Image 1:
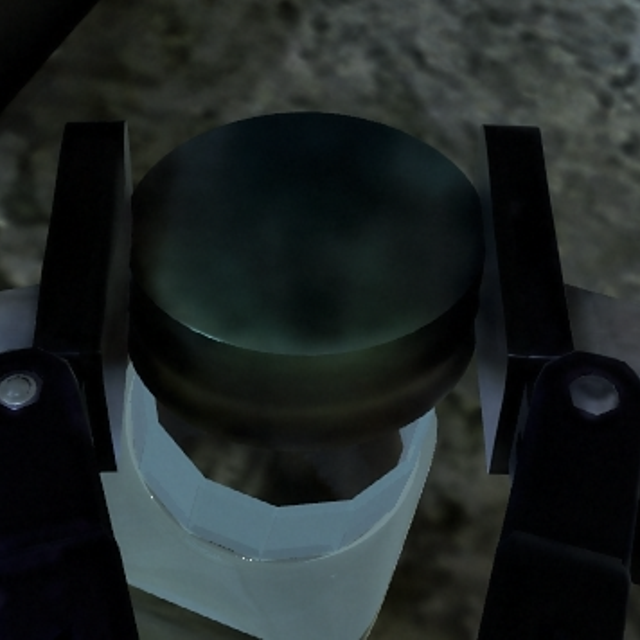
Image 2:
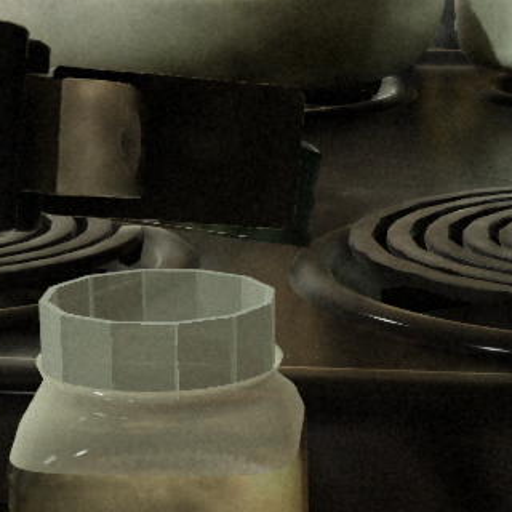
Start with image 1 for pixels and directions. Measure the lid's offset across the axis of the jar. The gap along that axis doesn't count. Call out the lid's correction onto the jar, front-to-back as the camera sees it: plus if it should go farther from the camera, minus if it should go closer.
-3 mm
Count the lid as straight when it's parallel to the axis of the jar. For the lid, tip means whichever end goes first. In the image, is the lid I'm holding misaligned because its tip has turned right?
Yes
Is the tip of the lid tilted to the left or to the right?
The tip is tilted to the right.
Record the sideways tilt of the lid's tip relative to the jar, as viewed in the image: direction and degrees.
Right, 12°
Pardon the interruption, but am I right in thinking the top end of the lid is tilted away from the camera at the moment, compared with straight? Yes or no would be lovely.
Yes
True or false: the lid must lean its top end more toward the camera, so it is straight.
True
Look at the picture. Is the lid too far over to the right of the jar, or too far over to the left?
left
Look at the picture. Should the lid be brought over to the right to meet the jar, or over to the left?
right
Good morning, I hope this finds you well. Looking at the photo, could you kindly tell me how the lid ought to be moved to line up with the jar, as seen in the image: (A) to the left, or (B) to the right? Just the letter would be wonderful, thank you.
B
